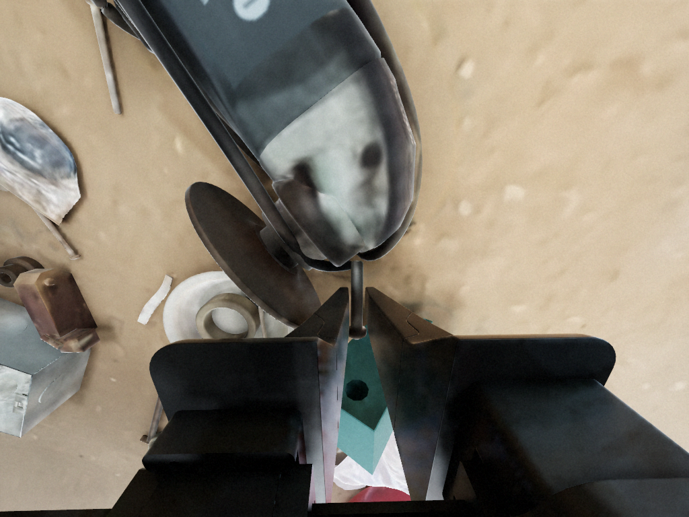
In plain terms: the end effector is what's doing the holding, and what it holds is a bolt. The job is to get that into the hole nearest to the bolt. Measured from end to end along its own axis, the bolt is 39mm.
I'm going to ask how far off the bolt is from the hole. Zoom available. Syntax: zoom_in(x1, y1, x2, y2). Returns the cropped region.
zoom_in(280, 250, 470, 440)
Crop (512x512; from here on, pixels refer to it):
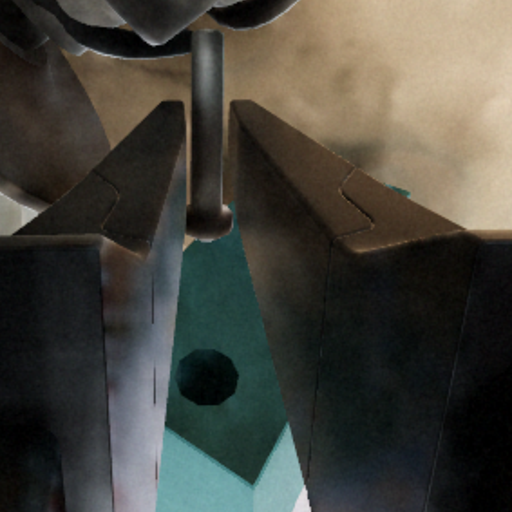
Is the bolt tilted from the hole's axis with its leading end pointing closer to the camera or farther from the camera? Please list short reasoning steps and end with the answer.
If it were straight, the bolt would be seen about 51° from end-on
It's seen about 63° from end-on
Its back end leans 63 - 51 = 12° farther from the camera, so its leading end points closer to the camera
Answer: closer
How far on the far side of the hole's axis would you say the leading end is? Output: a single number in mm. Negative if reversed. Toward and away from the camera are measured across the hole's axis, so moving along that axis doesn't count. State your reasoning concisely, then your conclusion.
Leading end at [206, 233], hole at [206, 376]
Gap along the axis ≈ 32.1 mm
Pushed straight in, it lands at [205, 359]
Its miss has a component of 16.4 px farther from the camera
Scale that way ≈ 4.32 px/mm
Offset = 16.4 / 4.32 = 3.8 mm
Answer: 3.8
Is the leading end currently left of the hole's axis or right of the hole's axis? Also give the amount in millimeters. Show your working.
Leading end at [206, 233], hole at [206, 376]
Gap along the axis ≈ 32.1 mm
Pushed straight in, it lands at [205, 359]
Its miss has a component of 1.2 px left
Scale that way ≈ 4.88 px/mm
Offset = 1.2 / 4.88 = 0.2 mm
Answer: left, 0.2 mm
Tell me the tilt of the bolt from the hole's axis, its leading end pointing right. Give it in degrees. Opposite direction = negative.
0
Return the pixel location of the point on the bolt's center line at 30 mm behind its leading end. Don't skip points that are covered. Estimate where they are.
[207, 79]
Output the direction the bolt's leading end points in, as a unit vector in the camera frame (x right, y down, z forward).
[0.00, 0.99, 0.14]
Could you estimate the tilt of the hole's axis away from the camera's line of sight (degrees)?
39°
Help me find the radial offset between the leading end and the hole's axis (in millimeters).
3.8 mm
